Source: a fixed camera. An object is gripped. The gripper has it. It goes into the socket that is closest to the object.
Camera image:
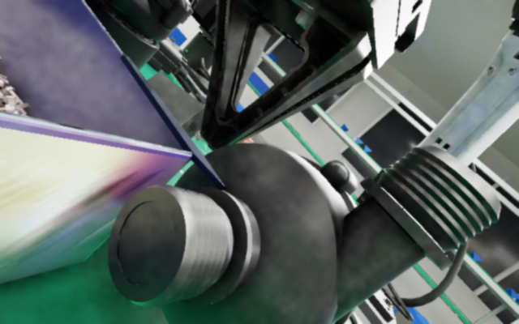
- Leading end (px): [196, 133]
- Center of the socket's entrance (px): [193, 126]
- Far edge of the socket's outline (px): [195, 128]
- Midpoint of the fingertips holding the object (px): [212, 141]
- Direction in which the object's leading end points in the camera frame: [-0.80, -0.57, 0.19]
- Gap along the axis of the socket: 3.8 mm
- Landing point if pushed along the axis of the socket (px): [191, 129]
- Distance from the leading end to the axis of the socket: 1.6 mm
